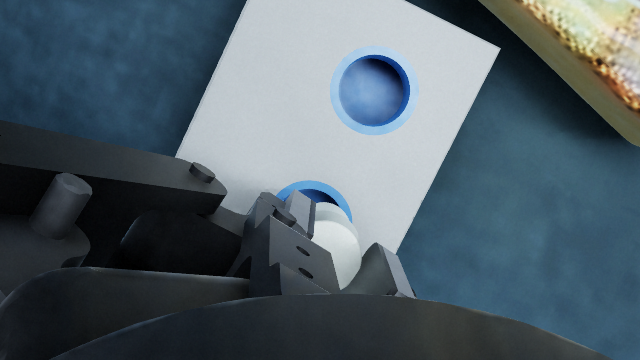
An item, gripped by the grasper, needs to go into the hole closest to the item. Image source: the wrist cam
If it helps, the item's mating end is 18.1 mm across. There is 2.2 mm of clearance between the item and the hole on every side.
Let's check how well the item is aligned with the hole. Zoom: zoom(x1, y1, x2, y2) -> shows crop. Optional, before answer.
zoom(250, 140, 430, 320)
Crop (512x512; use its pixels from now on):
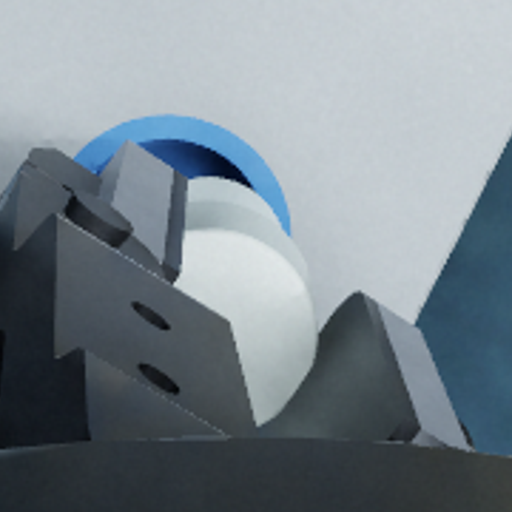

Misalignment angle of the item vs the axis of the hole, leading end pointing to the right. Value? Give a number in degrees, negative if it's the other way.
0

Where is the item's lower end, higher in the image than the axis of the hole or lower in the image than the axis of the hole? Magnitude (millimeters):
higher, 0.5 mm

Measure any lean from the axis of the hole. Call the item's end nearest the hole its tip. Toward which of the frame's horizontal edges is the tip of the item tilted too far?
Toward the top edge
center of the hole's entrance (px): (167, 237)
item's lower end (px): (208, 249)
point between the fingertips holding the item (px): (209, 340)
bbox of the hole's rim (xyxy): [68, 138, 267, 334]
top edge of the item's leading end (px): (208, 174)
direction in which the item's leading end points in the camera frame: [0.01, -0.20, 0.98]

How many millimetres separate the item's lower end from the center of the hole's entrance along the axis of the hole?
Unclear when looking along the axis: about 0 to 19 mm. A look from the side would settle it.
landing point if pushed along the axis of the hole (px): (209, 233)
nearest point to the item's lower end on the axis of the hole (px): (165, 253)
